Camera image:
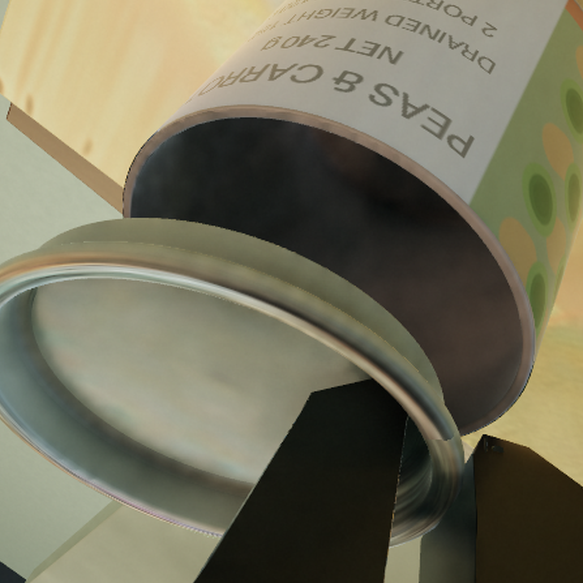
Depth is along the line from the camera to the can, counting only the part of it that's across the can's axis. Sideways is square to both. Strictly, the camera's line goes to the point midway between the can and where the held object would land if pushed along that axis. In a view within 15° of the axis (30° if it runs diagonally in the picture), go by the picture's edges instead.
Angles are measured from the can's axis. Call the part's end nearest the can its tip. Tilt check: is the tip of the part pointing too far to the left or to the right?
left

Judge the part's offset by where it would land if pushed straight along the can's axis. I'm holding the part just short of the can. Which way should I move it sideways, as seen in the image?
Right.

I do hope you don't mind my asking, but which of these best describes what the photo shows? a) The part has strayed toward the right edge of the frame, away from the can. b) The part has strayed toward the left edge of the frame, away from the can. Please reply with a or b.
b

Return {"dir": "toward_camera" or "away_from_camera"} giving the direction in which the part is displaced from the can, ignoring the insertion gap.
{"dir": "away_from_camera"}
